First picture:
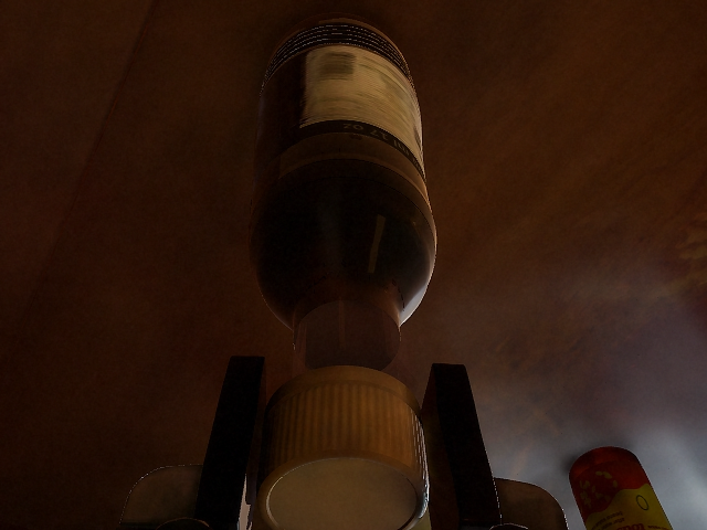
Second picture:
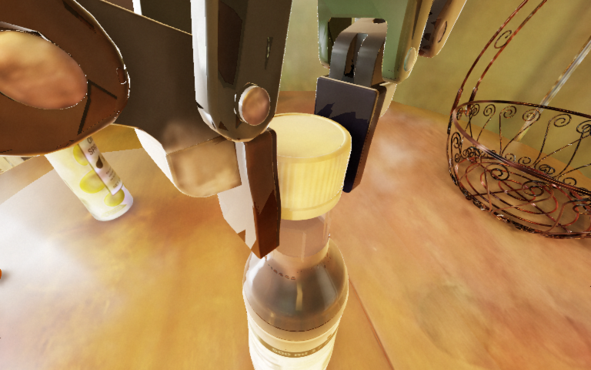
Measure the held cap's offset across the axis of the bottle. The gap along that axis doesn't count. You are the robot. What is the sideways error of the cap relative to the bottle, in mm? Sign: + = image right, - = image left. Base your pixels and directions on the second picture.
-0.7 mm

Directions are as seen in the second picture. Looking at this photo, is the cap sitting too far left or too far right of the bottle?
It's sitting too far left.

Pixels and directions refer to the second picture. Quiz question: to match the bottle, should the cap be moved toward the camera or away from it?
Toward it

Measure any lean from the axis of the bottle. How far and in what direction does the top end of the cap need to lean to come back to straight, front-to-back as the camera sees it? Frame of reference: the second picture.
2° toward the camera
